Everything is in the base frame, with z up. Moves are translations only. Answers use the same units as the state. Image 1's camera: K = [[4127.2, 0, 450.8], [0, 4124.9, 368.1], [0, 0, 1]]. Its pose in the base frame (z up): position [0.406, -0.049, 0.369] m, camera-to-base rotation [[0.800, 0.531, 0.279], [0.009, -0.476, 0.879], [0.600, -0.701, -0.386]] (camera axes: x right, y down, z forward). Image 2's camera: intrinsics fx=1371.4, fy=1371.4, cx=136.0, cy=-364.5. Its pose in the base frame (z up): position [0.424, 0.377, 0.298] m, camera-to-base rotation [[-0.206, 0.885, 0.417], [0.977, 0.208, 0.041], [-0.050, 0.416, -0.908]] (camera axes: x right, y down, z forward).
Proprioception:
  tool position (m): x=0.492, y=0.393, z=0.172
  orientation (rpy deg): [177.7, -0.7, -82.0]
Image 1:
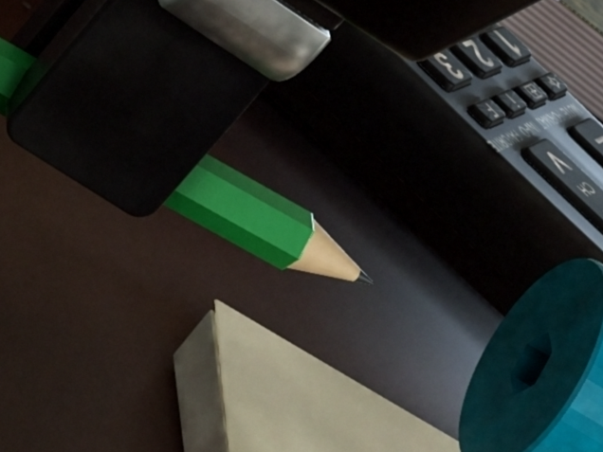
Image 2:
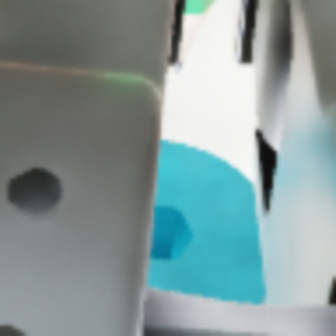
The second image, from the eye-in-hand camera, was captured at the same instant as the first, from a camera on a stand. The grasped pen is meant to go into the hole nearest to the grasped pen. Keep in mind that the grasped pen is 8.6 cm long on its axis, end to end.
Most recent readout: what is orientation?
[177.7, -0.7, -82.0]
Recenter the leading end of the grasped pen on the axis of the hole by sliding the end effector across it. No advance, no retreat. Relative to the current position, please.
x=0.000, y=0.000, z=0.002
